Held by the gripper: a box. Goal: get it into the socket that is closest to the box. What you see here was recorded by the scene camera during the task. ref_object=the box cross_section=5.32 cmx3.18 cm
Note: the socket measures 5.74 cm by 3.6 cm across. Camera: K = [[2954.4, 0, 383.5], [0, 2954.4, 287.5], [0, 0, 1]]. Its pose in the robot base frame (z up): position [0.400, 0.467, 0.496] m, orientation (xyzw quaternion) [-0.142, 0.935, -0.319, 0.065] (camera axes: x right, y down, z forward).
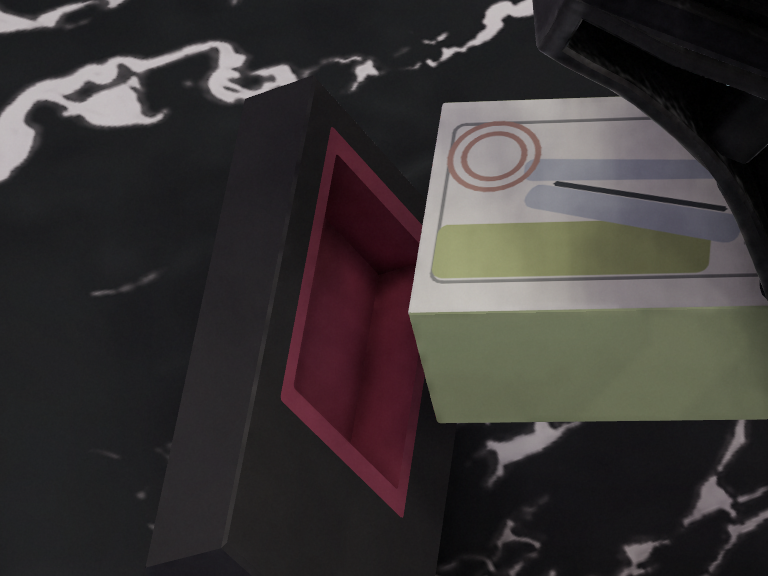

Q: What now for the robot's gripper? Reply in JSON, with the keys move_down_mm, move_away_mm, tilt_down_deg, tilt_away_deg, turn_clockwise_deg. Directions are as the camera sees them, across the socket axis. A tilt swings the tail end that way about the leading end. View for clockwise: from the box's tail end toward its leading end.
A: {"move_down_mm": 6.7, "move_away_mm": 7.7, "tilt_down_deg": -15, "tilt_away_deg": -17, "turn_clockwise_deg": -3}
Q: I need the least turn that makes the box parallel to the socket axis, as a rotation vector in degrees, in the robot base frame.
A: [-4, 22, 0]
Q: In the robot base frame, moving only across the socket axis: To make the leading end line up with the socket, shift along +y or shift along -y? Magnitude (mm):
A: -y, 1.5 mm
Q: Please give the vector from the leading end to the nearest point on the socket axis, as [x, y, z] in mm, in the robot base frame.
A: [-5.1, -1.5, -8.7]
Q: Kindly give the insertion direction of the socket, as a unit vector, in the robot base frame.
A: [0.84, 0.16, -0.52]
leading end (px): [439, 261]
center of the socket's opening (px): [366, 319]
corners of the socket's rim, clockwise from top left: [336, 152], [433, 258], [397, 490], [293, 387]
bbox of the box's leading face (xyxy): [407, 101, 468, 424]
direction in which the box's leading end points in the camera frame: [-0.98, 0.02, 0.22]
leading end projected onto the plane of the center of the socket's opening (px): [337, 292]
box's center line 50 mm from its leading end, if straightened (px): [673, 190]
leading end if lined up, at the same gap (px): [468, 289]
